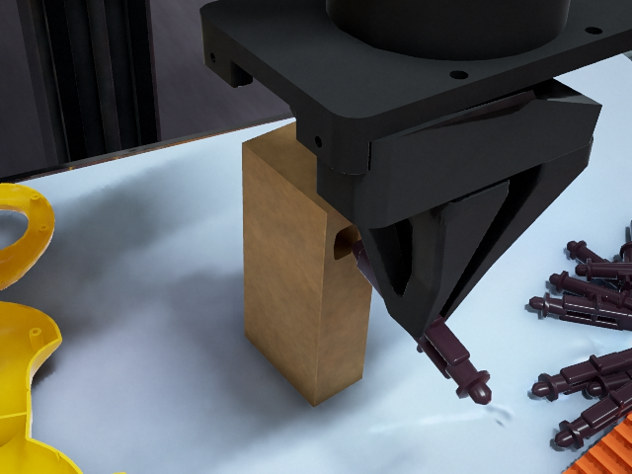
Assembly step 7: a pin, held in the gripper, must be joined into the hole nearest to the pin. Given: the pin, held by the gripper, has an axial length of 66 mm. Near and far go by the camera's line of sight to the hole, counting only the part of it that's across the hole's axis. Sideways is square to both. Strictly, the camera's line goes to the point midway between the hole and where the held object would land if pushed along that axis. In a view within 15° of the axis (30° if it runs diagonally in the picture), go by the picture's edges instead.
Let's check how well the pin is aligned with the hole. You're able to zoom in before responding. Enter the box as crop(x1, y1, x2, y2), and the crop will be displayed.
crop(330, 180, 430, 280)
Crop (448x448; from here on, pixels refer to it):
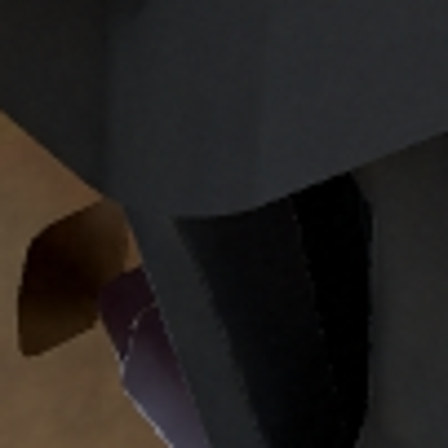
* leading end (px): (126, 289)
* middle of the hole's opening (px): (72, 276)
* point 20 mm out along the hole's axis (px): (256, 429)
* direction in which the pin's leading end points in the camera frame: [-0.54, -0.67, 0.51]
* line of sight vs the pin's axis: 62°
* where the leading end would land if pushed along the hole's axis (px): (83, 254)
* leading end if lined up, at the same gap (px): (115, 312)
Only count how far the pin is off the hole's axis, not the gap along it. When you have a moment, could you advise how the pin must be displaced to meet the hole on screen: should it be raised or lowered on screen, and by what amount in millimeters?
Lowered, 1.7 mm
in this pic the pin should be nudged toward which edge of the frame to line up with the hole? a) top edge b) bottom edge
b
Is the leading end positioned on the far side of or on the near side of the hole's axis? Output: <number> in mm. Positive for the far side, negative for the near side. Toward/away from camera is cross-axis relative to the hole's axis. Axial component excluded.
-0.9
